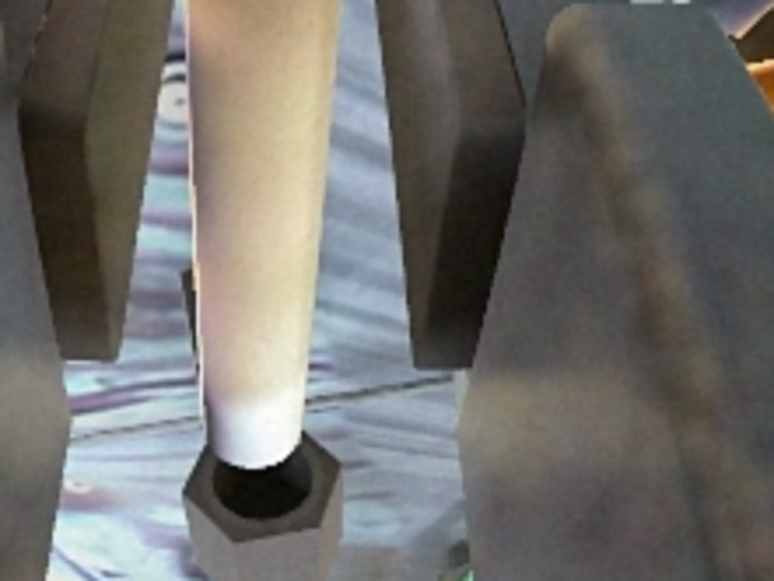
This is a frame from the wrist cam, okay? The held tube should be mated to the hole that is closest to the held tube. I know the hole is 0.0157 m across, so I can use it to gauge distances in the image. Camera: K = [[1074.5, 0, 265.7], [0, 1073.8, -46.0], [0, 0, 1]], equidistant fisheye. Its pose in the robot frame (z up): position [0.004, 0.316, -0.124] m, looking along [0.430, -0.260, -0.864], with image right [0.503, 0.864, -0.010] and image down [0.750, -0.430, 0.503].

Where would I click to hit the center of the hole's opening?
[262, 478]

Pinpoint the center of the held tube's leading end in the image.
[252, 427]

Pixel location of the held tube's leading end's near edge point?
[256, 470]

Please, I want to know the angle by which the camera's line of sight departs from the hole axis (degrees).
32.0°

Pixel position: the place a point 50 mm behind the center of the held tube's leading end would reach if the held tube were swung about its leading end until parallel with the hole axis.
[229, 189]

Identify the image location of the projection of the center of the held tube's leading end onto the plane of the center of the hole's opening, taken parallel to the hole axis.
[256, 466]

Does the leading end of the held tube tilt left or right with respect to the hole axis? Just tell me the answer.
Left

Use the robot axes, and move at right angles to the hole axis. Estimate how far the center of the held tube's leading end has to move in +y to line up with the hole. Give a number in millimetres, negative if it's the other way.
1

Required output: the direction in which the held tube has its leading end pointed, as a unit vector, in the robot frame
[0.85, -0.52, -0.10]

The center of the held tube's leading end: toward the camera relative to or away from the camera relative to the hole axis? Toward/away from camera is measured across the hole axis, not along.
Away

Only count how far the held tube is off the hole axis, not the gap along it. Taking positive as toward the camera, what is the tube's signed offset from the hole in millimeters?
-2 mm

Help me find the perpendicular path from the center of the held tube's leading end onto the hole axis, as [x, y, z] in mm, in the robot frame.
[0.5, 0.9, 2.2]

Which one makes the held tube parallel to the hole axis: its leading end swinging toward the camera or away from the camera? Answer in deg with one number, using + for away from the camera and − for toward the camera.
-6.2

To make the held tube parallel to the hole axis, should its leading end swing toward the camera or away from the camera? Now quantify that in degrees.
Toward, 6.2°
